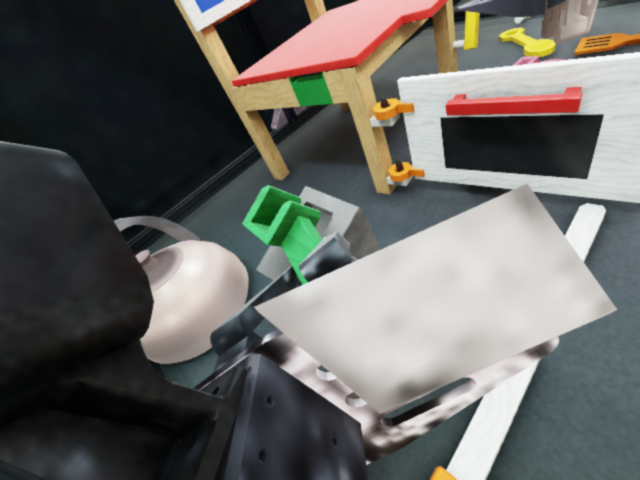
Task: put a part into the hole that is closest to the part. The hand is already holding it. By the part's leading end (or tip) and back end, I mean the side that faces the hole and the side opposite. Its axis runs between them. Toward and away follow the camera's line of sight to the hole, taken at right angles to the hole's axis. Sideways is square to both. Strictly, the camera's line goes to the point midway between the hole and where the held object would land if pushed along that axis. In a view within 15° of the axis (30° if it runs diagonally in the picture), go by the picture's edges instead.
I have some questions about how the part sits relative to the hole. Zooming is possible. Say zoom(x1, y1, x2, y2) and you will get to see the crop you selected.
zoom(220, 130, 370, 280)
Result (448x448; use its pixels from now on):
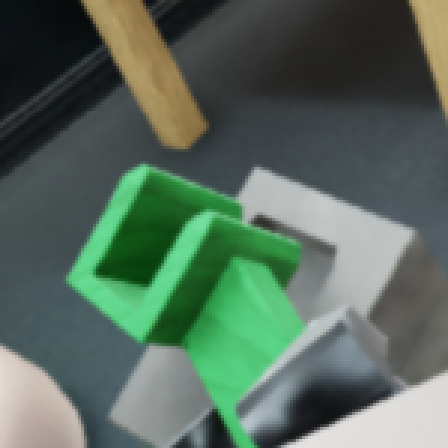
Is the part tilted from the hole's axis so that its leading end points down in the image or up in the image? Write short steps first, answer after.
Leading end at [240, 276]
30 mm back along its center line: [166, 258]
If it were straight, that would be at [176, 221]
The difference has a component of 34.4 px down in the image
At about 4.92 px/mm, that's 34.4 / 4.92 = 7.0 mm
Its back end leans asin(7.0 / 30) = 13° that way, so its leading end points up in the image
Final answer: Up
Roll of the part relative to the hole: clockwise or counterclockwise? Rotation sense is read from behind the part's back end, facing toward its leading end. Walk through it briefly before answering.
Across its leading end, its midline runs from [209, 327] to [271, 224]
Matched to the hole, that would run from [217, 332] to [263, 220]
So it's rolled about 10° clockwise
Final answer: Clockwise
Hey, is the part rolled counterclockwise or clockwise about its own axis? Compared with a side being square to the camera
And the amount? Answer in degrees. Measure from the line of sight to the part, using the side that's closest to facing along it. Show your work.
Across its leading end, its midline runs from [209, 327] to [271, 224]
Square to the camera, that would run from [225, 335] to [255, 217]
So it's rolled about 20° clockwise
Final answer: Clockwise, 20°
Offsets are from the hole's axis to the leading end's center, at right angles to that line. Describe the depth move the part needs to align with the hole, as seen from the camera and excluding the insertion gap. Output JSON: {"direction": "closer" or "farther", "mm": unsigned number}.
{"direction": "farther", "mm": 3.3}
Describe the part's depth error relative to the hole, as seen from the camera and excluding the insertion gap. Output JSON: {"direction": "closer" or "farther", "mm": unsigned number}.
{"direction": "closer", "mm": 3.3}
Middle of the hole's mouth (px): [262, 288]
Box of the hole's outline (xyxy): [185, 210, 343, 371]
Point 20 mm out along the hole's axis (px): [226, 256]
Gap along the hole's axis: 15.3 mm
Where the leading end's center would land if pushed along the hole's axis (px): [267, 300]
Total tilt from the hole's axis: 15°
